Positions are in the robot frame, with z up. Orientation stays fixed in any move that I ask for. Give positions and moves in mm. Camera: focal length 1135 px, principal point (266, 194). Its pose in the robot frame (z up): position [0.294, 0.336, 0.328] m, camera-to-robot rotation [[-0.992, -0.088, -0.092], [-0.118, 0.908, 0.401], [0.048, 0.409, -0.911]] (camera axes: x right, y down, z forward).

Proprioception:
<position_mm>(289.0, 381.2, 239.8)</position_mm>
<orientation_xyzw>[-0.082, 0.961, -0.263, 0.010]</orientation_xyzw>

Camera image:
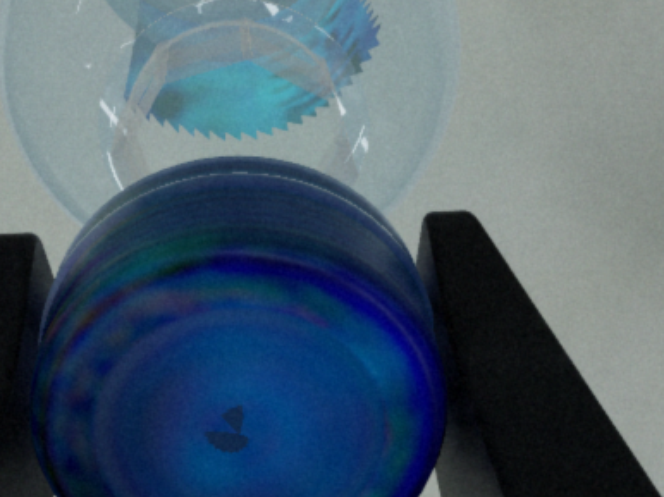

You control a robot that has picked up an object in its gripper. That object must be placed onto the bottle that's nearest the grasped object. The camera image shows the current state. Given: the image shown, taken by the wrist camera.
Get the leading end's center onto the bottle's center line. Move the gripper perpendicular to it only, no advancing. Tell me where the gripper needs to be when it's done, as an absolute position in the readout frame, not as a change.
(288.7, 379.3, 239.8)
